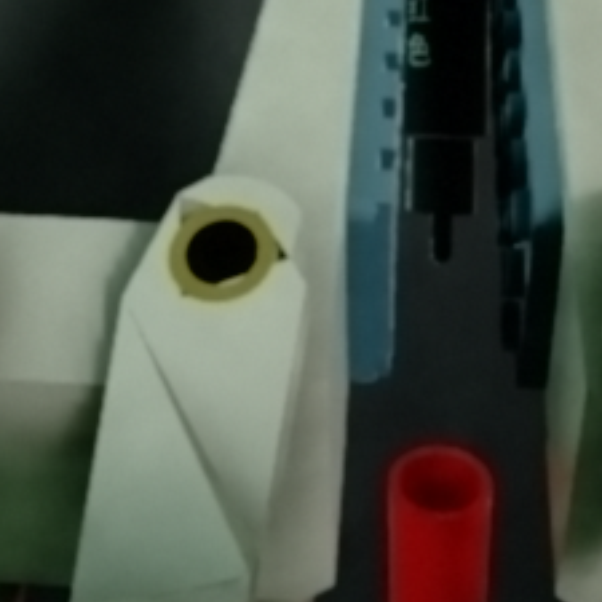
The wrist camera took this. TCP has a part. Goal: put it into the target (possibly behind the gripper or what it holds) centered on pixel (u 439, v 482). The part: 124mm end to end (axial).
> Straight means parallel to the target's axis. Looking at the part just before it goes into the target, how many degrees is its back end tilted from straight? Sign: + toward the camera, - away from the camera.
-21°
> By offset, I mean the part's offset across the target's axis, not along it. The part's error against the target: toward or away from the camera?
Away
